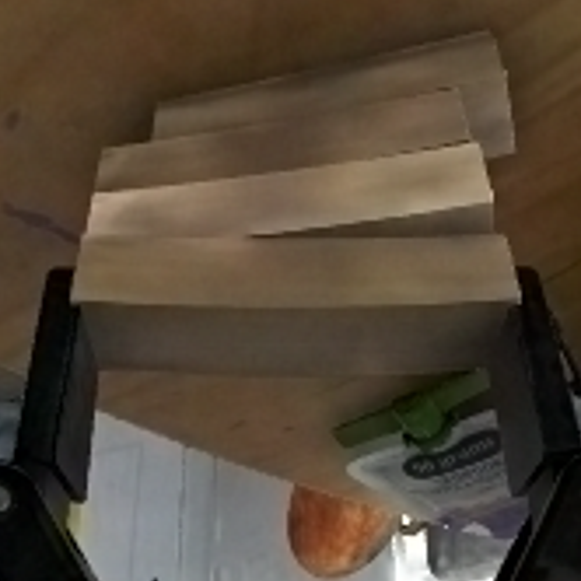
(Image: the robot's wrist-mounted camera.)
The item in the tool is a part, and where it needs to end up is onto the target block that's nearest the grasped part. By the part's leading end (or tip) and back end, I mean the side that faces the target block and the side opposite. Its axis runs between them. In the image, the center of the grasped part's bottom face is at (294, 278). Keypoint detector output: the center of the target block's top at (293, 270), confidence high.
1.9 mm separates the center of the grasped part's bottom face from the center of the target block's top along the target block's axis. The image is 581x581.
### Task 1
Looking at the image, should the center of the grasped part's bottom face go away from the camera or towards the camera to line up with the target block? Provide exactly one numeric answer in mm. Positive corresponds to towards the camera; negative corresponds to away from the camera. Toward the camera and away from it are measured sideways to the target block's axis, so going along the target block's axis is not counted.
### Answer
-0.2

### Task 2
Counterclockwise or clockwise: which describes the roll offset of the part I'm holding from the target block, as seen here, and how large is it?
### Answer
Clockwise, 12°.

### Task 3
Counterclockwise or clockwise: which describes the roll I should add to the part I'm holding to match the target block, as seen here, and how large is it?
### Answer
Counterclockwise, 12°.

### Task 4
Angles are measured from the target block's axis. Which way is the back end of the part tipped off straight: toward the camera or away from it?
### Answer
The back end is tipped toward the camera.

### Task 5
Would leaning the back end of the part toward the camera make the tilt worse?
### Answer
Yes

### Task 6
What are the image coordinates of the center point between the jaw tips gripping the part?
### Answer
(293, 263)

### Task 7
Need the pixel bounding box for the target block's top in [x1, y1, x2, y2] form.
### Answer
[78, 199, 495, 320]

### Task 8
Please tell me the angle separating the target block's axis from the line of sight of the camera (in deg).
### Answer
56

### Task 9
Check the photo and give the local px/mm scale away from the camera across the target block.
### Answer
3.0

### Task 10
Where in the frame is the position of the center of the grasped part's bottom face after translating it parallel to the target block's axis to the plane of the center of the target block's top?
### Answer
(293, 270)

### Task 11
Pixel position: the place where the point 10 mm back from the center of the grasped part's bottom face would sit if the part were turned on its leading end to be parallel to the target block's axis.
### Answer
(295, 324)
